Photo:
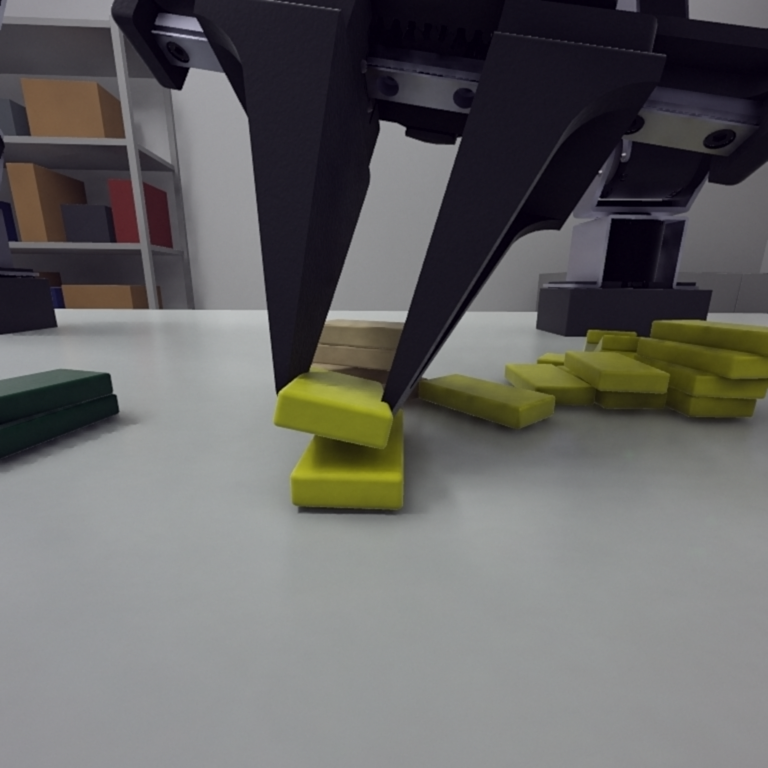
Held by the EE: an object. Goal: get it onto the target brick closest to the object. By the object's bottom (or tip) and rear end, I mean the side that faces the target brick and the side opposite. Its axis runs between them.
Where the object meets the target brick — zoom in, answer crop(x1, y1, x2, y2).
crop(150, 340, 490, 680)
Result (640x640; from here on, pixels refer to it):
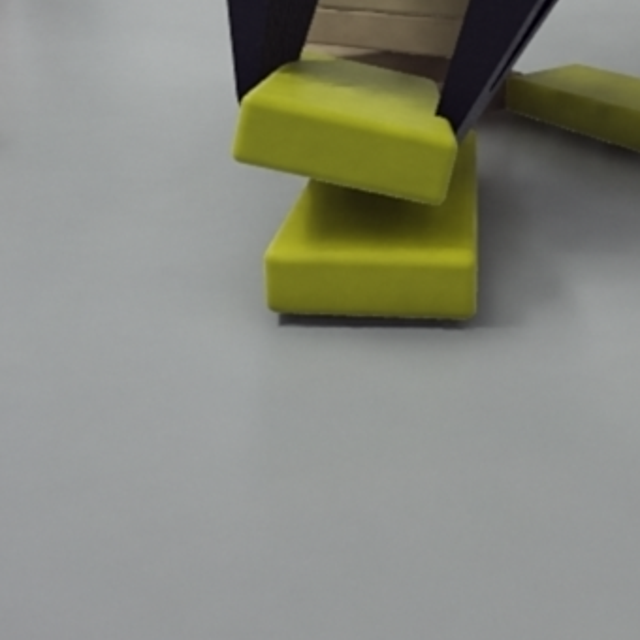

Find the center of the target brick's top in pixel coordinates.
x=389, y=176

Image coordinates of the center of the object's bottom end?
x=350, y=138

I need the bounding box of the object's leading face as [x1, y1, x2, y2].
[227, 92, 443, 209]

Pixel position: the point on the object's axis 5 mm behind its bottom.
x=359, y=100

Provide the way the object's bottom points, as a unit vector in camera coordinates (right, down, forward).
[-0.24, 0.96, 0.13]

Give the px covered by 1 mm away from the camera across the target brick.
2.9

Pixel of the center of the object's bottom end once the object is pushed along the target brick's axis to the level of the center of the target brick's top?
x=351, y=173

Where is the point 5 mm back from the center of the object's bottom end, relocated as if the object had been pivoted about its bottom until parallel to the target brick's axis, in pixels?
x=349, y=100

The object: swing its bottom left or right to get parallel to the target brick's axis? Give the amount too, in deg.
Right, 14°

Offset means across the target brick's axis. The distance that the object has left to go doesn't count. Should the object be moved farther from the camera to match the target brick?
No

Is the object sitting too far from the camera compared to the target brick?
Yes

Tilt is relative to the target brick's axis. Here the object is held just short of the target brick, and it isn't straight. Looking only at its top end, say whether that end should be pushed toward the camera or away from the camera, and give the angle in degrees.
Toward the camera, 5°

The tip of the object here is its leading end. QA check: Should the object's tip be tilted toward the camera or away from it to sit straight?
The tip should be tilted 5° away from the camera.

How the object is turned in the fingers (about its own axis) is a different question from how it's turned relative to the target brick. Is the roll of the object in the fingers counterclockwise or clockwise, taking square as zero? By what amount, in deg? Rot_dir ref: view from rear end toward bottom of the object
Counterclockwise, 12°

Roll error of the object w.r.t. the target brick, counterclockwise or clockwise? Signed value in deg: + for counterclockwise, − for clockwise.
7
